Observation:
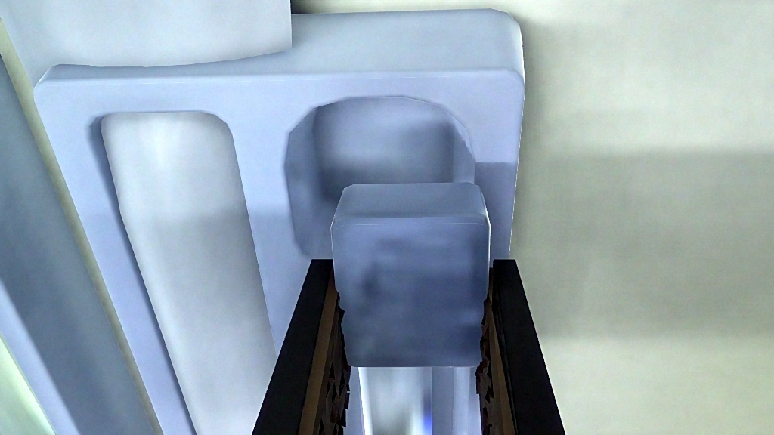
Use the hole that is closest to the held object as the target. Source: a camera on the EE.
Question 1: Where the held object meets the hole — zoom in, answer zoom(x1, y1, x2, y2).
zoom(160, 15, 580, 435)
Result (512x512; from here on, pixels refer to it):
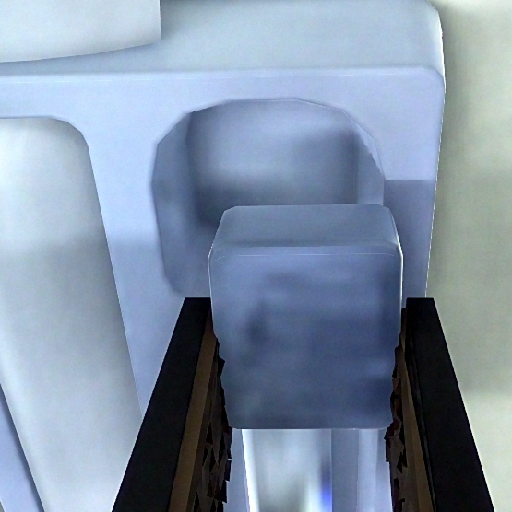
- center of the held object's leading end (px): (308, 291)
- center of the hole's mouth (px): (269, 223)
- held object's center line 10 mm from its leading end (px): (307, 320)
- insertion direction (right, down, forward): [0.03, -0.57, 0.82]
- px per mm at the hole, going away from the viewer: 5.0
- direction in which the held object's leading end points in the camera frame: [0.05, -0.39, 0.92]
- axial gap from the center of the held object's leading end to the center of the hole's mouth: 5.8 mm
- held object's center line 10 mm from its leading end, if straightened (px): (308, 330)
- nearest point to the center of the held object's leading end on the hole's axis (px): (268, 242)
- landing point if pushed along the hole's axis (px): (308, 270)
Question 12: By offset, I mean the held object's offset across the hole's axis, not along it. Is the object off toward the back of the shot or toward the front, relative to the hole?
Toward the back
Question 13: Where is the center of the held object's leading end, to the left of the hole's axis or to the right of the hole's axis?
right
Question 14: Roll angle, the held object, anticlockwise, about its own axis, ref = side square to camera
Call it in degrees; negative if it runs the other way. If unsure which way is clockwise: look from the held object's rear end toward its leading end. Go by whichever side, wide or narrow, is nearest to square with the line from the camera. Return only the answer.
3
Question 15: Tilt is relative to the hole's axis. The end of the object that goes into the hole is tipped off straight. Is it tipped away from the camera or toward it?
away
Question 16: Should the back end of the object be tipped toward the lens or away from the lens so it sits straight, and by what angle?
Away from the lens, 11°
